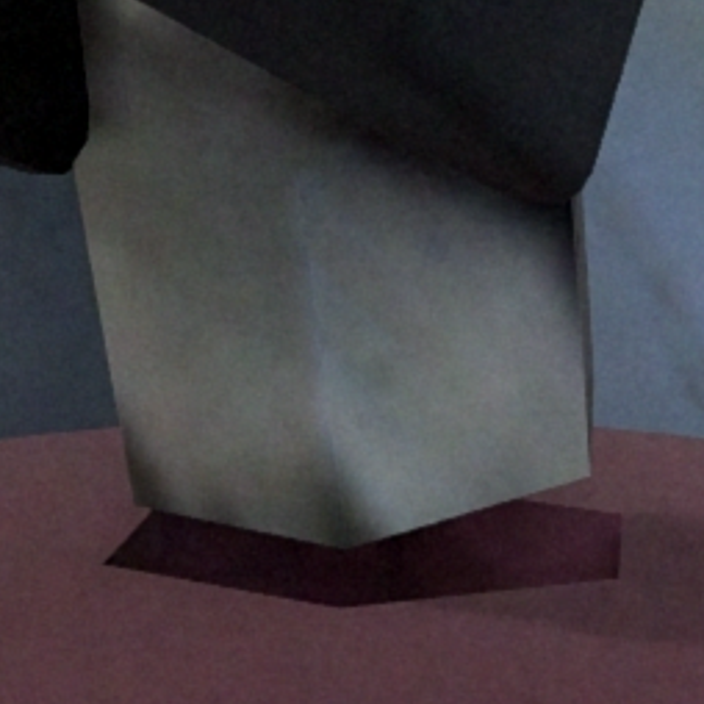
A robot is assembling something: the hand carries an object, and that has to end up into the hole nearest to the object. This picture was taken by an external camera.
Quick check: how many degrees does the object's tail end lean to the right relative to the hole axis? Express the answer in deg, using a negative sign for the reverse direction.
-7
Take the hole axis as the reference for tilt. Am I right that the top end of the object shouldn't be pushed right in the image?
No
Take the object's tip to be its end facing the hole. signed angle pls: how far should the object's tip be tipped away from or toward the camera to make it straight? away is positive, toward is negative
-12°
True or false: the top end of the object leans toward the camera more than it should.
True
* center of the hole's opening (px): [374, 538]
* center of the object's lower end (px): [371, 437]
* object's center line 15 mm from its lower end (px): [341, 185]
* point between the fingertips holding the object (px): [328, 77]
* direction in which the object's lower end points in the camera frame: [0.11, 0.83, 0.55]
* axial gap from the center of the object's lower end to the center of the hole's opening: 6.0 mm
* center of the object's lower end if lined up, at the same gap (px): [374, 437]
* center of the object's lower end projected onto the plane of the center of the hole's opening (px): [371, 538]
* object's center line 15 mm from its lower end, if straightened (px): [372, 172]
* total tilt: 14 degrees
